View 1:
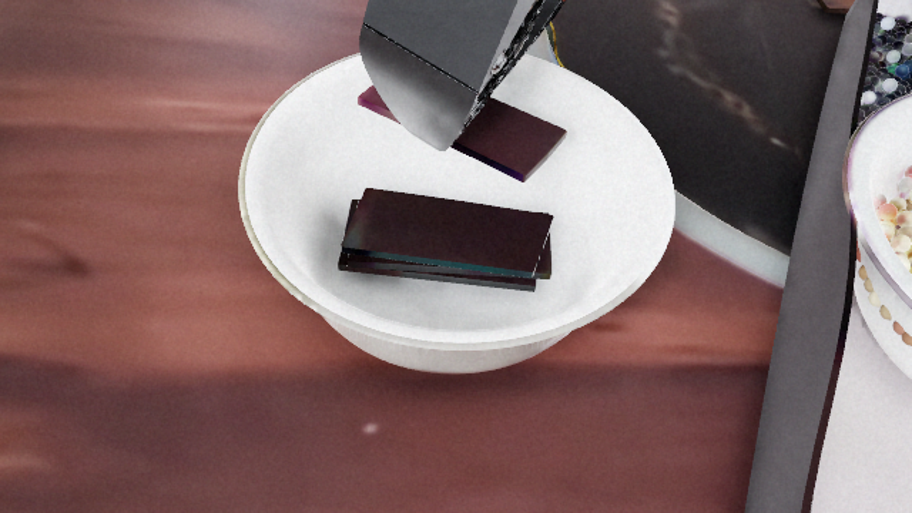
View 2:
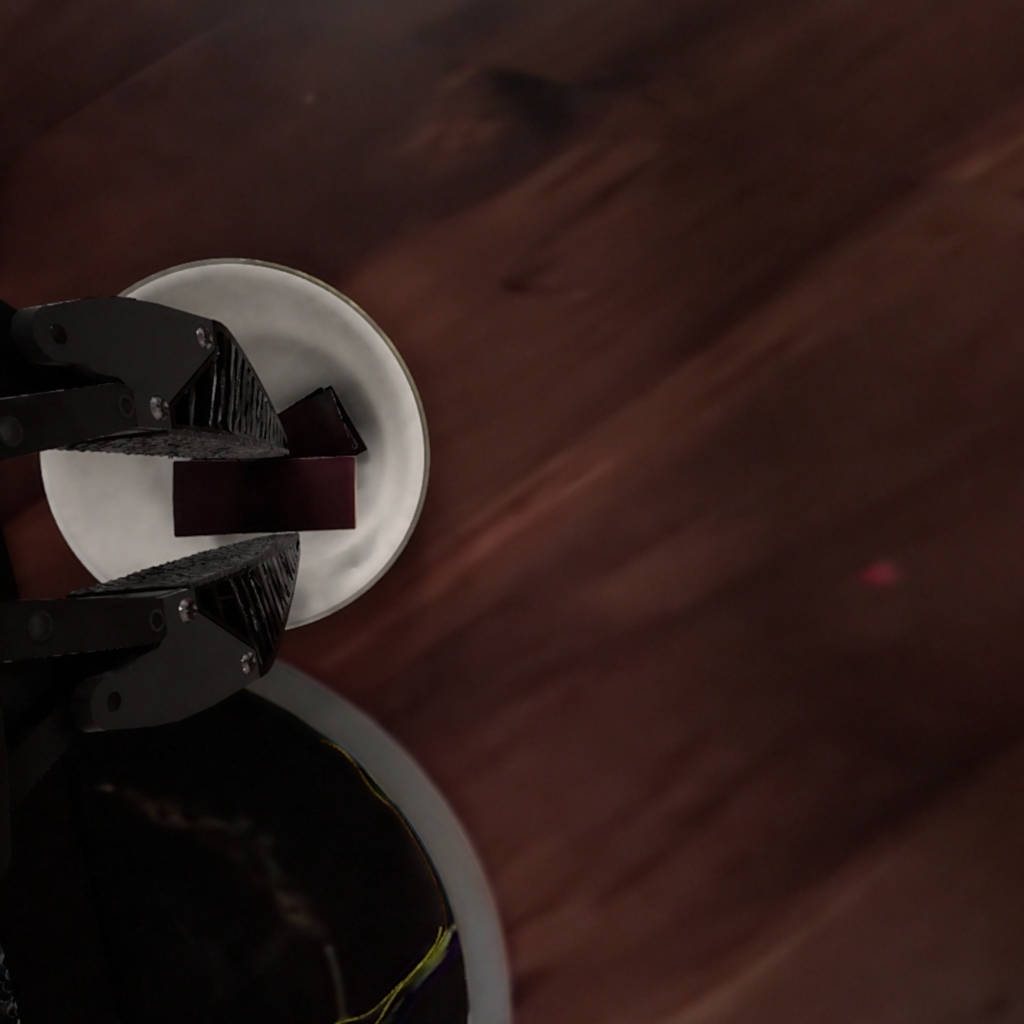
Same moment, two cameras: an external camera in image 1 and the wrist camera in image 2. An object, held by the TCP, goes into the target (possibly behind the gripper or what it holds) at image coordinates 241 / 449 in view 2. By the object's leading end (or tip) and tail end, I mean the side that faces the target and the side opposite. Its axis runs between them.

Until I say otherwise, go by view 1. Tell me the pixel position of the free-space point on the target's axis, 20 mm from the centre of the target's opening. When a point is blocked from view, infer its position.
[462, 109]

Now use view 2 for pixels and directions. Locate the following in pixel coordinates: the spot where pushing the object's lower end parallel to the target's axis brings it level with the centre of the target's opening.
[270, 495]

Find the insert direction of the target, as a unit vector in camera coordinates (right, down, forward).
[-0.12, -0.06, 0.99]

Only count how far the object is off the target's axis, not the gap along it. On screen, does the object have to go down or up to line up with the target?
Up

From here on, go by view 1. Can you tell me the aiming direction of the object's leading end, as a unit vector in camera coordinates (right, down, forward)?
[-0.07, 0.65, 0.76]

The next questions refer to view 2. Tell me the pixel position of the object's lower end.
[267, 496]

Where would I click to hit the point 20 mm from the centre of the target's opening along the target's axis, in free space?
[220, 447]

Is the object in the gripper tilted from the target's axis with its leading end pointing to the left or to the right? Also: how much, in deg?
Right, 0.5°

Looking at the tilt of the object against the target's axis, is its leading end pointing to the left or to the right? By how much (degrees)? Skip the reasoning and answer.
Right, 0.5°

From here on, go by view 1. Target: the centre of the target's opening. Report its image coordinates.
[457, 170]

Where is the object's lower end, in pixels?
[461, 120]

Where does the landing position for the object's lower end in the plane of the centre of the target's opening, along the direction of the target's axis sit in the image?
[460, 129]

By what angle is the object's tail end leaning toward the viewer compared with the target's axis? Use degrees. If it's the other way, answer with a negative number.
0.1
